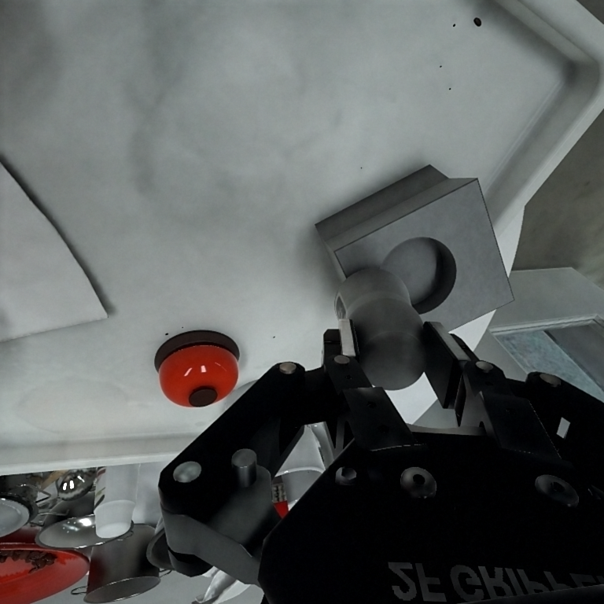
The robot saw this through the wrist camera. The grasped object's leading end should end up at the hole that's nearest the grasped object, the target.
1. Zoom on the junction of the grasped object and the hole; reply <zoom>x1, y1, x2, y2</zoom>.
<zoom>170, 180, 480, 490</zoom>
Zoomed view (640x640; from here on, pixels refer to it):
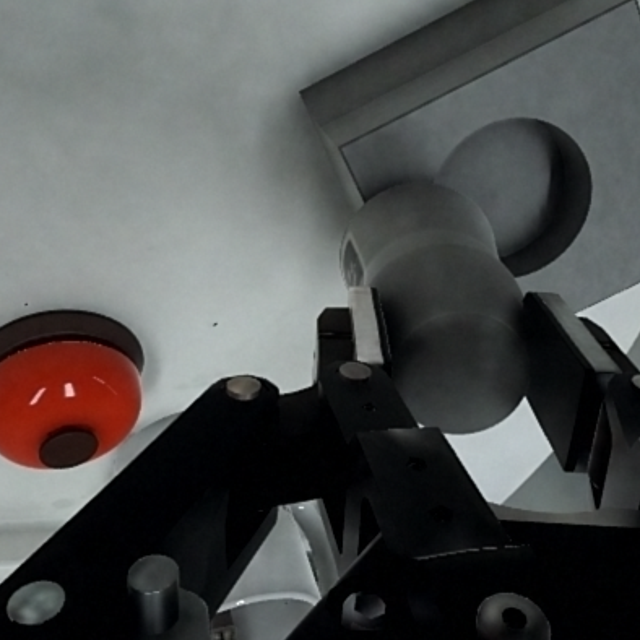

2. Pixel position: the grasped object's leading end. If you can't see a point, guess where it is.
[416, 256]

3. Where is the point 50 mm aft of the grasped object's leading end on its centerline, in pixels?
[446, 336]

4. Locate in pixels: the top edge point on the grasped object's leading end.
[422, 182]

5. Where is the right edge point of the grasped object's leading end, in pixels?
[495, 258]

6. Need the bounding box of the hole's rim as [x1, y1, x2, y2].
[429, 117, 592, 279]

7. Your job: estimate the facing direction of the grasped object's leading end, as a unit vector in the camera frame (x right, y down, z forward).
[0.05, -0.35, 0.93]

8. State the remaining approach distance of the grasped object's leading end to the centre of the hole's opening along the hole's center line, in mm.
4.7 mm

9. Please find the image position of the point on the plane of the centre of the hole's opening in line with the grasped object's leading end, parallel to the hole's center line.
[412, 251]

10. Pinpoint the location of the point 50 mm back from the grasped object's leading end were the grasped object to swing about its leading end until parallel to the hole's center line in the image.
[475, 328]

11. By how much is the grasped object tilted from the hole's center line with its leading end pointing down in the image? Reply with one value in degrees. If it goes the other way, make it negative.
-2

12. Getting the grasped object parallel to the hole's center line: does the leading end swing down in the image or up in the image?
Down

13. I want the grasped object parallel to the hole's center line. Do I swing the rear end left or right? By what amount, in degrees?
Right, 7 degrees

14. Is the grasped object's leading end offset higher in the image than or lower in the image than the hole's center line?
Lower
